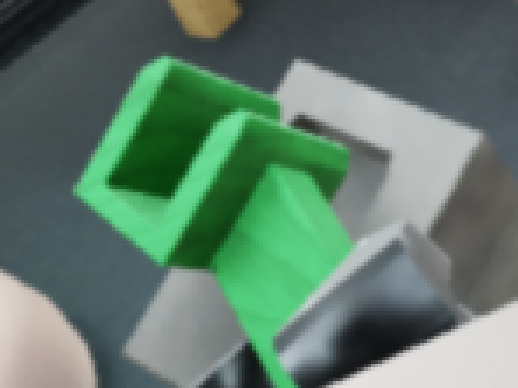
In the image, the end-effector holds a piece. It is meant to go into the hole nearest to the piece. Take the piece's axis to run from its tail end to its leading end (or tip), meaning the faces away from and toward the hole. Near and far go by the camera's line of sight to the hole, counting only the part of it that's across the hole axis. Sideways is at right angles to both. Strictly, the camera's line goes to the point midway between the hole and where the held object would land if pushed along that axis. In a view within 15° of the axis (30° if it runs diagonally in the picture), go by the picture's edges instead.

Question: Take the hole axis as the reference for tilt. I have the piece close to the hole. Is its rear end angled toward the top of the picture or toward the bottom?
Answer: Bottom
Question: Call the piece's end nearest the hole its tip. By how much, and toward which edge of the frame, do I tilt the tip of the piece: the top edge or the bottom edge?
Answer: 13° toward the bottom edge
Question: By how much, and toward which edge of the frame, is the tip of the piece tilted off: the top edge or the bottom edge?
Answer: 13° toward the top edge
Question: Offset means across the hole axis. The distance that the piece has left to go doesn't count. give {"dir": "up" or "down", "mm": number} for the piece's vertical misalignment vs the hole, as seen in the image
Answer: {"dir": "down", "mm": 1.5}
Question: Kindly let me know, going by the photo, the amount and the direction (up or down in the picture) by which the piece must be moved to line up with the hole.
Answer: Up, 1.5 mm
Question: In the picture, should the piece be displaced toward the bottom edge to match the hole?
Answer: No
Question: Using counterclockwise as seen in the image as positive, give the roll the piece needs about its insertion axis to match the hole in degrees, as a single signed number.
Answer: 10
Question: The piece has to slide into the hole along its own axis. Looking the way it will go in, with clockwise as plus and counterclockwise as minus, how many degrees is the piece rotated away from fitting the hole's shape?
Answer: +10°
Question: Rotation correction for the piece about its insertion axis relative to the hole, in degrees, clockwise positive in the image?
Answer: -10
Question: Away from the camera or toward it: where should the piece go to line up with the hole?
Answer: Away from it
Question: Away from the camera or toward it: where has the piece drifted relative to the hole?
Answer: Toward it
